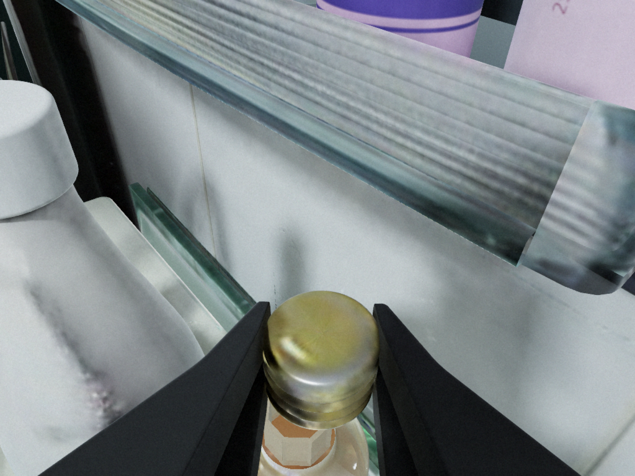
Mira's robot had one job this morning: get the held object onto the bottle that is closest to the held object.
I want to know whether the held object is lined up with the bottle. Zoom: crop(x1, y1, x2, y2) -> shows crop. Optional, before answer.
crop(160, 226, 410, 476)
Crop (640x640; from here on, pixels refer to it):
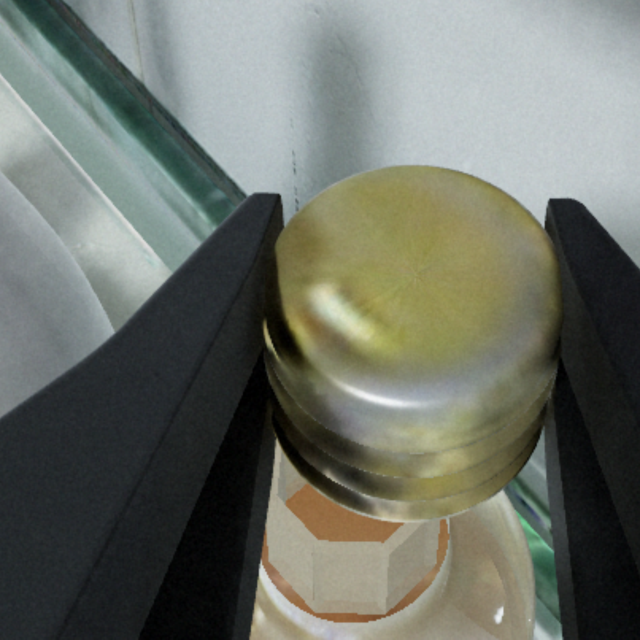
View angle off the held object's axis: 29 degrees
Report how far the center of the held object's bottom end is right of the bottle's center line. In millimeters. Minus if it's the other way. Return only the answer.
5.1
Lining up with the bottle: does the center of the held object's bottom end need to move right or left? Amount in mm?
5.1 mm left
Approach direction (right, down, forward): [-0.03, 0.76, 0.65]
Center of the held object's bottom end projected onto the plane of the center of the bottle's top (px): (398, 524)
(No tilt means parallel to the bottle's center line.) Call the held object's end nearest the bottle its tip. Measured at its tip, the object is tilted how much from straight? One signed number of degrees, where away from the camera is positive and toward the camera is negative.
+4°
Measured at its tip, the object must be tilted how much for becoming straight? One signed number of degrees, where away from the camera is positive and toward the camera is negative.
-4°
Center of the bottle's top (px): (354, 468)
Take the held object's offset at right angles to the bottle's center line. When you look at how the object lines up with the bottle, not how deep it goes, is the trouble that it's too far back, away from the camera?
No
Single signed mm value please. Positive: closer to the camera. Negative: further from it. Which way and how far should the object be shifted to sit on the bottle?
-6.3
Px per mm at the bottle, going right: 8.9
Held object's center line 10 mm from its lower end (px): (410, 326)
